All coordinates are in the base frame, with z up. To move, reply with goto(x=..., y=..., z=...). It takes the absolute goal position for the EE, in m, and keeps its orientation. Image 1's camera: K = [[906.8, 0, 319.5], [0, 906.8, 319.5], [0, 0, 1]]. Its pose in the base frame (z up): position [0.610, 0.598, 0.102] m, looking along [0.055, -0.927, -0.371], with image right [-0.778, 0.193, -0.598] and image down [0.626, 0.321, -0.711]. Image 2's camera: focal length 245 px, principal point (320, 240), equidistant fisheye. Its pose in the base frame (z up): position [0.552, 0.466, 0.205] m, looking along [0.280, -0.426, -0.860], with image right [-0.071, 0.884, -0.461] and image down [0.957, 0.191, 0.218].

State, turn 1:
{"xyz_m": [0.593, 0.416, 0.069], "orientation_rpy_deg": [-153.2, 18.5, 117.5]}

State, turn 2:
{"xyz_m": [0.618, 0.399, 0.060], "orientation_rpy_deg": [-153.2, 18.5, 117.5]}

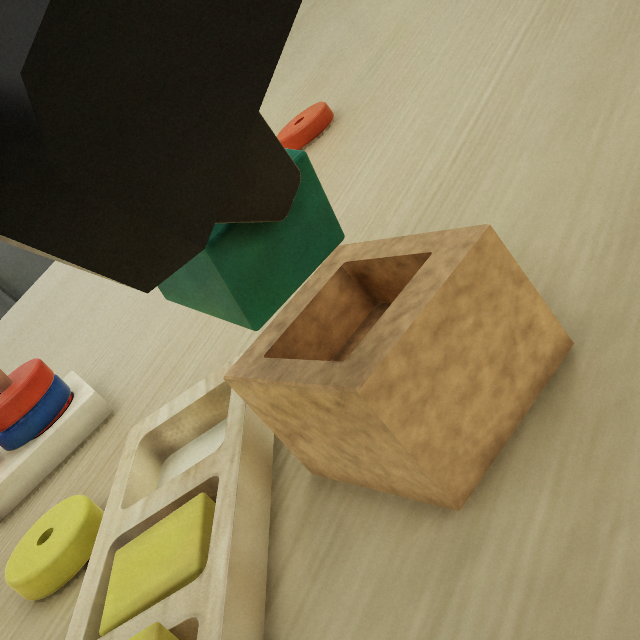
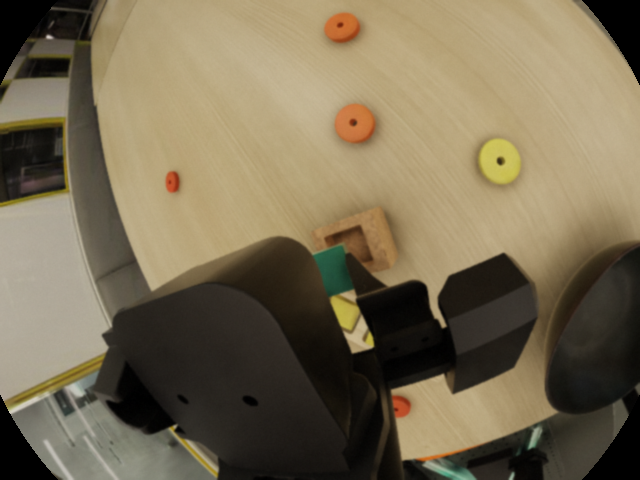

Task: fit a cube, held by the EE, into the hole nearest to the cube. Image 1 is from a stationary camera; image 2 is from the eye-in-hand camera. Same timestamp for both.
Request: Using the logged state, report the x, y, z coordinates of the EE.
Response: [0.618, 0.399, 0.060]
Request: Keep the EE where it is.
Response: goto(x=0.618, y=0.399, z=0.060)
